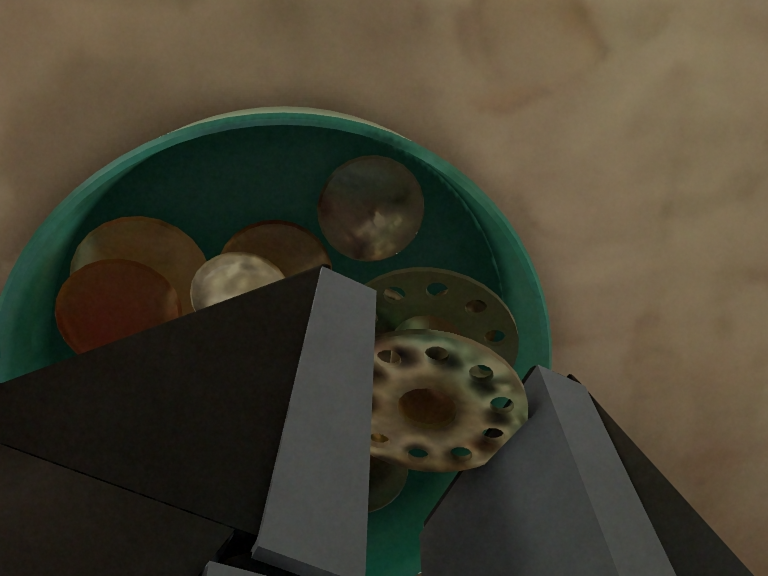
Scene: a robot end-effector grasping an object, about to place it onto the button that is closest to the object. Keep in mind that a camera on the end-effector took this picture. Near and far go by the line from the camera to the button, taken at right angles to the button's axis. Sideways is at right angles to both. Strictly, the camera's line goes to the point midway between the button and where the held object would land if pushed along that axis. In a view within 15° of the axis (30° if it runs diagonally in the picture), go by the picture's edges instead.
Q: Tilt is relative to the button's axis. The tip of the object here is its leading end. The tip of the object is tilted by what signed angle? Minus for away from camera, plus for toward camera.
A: +8°
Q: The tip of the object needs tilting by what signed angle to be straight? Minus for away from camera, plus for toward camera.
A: -8°
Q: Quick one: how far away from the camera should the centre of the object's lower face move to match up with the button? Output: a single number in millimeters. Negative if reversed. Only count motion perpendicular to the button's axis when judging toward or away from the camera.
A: -6.1
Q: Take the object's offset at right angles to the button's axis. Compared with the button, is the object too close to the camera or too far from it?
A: Too far
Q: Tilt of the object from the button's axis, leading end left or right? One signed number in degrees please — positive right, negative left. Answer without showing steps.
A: +22
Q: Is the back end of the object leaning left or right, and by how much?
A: Left, 22°
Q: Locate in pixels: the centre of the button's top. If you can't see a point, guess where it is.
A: (372, 211)
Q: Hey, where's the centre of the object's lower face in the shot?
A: (428, 338)
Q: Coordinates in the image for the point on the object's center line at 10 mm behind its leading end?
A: (423, 402)
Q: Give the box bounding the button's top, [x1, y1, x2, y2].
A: [318, 156, 425, 263]
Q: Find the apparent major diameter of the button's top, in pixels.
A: 108 px
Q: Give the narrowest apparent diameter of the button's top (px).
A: 104 px
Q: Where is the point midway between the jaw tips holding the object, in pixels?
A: (399, 428)
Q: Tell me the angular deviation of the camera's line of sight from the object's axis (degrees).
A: 41°
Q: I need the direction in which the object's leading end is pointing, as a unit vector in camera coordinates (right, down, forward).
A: [0.11, -0.60, 0.79]
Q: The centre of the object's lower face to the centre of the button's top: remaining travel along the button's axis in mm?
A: 37.1 mm
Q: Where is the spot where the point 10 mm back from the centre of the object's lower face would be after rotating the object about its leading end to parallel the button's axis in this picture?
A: (450, 378)
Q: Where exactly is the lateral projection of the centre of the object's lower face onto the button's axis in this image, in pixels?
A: (420, 287)
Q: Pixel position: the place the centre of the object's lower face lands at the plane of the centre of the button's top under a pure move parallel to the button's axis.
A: (379, 248)
